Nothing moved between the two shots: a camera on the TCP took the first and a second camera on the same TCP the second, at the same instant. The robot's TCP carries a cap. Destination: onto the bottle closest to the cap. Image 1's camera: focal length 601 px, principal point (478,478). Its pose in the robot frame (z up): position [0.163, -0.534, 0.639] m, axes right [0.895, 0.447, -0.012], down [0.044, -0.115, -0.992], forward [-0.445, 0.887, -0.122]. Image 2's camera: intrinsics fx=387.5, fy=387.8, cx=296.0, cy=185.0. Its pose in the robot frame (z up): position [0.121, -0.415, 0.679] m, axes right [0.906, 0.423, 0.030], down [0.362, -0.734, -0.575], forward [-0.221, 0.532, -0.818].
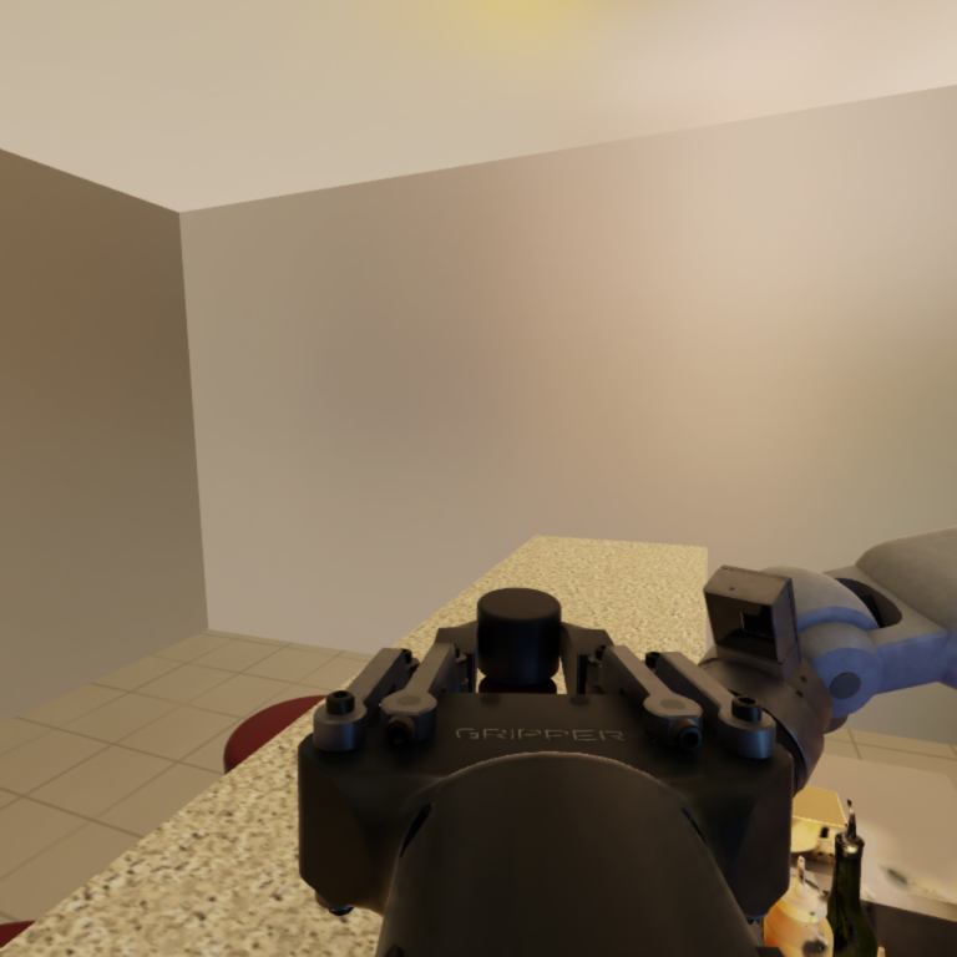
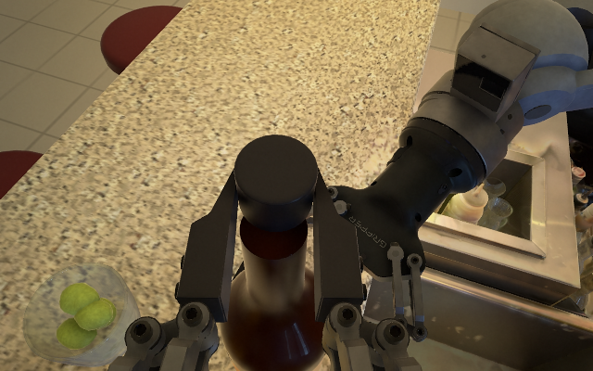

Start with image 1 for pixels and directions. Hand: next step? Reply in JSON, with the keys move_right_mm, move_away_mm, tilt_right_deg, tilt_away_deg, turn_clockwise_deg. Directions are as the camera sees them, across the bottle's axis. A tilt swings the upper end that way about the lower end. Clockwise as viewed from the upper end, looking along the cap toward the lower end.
{"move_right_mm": -0.1, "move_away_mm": -12.1, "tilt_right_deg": -1, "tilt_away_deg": 5, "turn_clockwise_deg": 0}
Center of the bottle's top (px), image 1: (517,685)
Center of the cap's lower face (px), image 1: (517,662)
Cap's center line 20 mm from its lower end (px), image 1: (518,612)
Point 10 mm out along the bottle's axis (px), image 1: (517,658)
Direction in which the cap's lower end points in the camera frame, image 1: [-0.01, 0.98, 0.20]
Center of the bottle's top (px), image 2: (273,226)
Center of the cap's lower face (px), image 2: (275,197)
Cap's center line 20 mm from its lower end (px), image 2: (276,172)
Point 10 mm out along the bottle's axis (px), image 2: (273,214)
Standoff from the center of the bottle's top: 3 mm
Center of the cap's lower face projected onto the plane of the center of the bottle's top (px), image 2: (276,201)
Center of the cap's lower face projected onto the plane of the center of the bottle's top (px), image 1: (517,670)
